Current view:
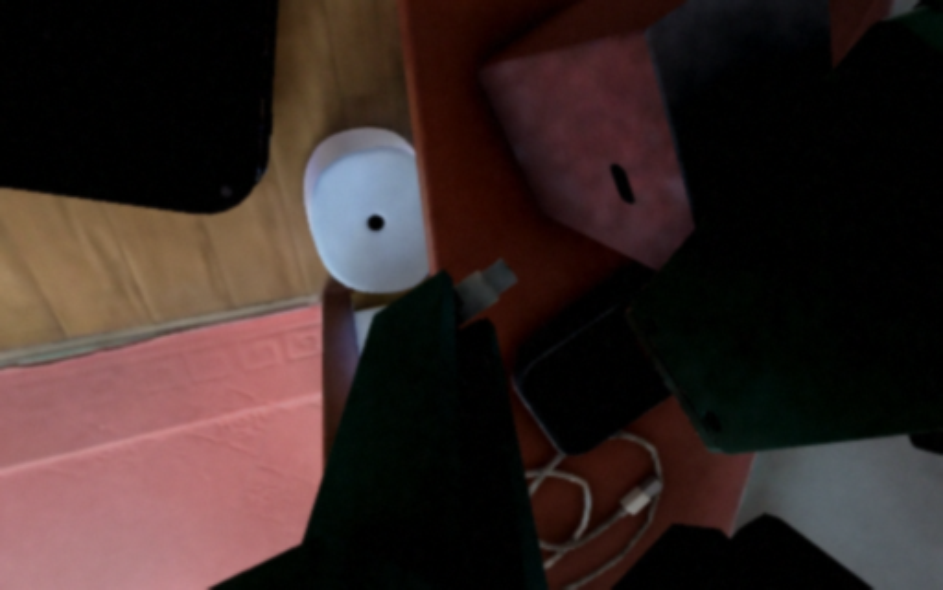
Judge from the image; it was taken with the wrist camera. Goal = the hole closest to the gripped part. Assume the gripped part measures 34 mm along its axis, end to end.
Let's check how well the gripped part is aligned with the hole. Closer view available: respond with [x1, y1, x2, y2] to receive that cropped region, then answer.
[390, 70, 640, 320]
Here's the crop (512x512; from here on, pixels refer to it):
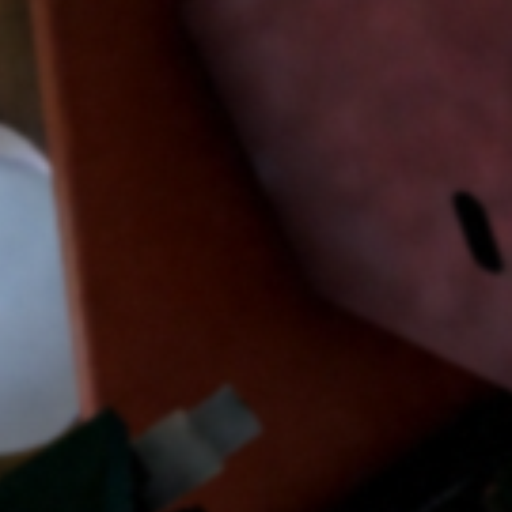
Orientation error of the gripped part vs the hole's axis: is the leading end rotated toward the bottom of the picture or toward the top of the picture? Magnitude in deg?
Up, 0.6 degrees
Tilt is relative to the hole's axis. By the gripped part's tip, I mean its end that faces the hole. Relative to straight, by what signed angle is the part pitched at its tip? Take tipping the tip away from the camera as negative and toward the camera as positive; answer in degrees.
+13.0°
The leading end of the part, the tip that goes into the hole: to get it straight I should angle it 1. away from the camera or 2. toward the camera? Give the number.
1
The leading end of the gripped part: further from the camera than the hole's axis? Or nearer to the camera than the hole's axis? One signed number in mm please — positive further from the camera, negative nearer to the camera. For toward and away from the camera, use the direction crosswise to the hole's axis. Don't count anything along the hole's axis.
4.5
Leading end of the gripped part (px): (246, 407)
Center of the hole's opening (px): (477, 233)
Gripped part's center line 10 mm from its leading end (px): (183, 451)
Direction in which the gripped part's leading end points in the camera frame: [0.80, -0.56, -0.19]
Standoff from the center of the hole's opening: 35.3 mm
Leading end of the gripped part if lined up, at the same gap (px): (243, 392)
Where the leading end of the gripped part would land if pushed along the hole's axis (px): (471, 253)
